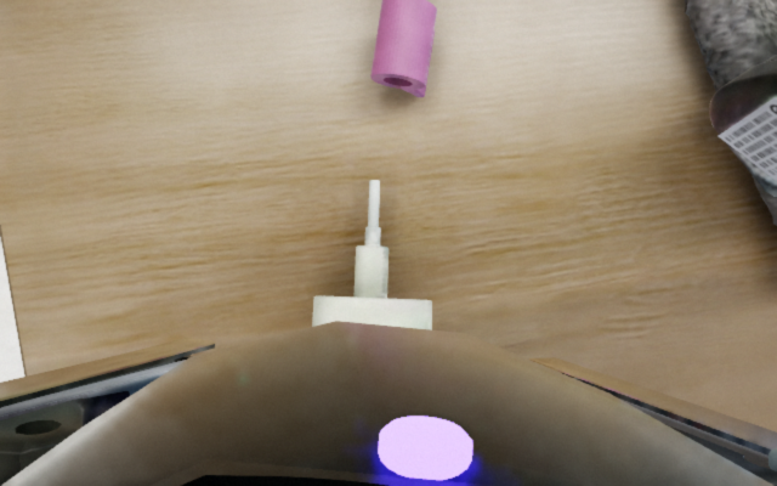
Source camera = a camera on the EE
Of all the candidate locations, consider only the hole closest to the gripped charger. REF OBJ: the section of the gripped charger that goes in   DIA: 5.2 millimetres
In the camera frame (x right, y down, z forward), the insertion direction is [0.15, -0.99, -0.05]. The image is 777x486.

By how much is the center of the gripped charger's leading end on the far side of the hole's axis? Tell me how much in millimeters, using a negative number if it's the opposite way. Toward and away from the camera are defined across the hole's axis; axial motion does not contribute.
-2
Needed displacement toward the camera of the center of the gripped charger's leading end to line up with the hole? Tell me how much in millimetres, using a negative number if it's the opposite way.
-2
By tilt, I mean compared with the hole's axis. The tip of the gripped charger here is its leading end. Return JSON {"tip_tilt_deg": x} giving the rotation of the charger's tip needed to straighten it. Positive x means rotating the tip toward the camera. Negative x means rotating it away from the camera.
{"tip_tilt_deg": 15}
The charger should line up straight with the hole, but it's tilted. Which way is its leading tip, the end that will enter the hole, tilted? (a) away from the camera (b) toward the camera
a
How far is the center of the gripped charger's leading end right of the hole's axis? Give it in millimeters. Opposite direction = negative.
-3
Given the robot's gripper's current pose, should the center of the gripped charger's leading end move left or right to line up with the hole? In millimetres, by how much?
right, 3 mm
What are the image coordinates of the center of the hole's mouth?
(397, 82)
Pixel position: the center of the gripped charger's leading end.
(374, 181)
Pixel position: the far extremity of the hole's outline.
(397, 85)
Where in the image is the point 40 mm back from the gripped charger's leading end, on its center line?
(370, 296)
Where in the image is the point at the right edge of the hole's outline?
(412, 84)
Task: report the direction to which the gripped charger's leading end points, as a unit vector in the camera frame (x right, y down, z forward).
[0.03, -0.98, 0.20]
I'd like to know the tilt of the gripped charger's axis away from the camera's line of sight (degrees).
72°
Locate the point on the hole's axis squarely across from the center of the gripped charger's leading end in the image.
(382, 182)
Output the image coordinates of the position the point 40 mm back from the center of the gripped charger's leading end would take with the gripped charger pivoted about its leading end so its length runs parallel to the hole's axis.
(357, 294)
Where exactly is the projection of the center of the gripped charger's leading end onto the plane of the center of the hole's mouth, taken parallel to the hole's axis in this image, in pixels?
(390, 79)
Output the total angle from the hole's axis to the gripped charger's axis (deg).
16°
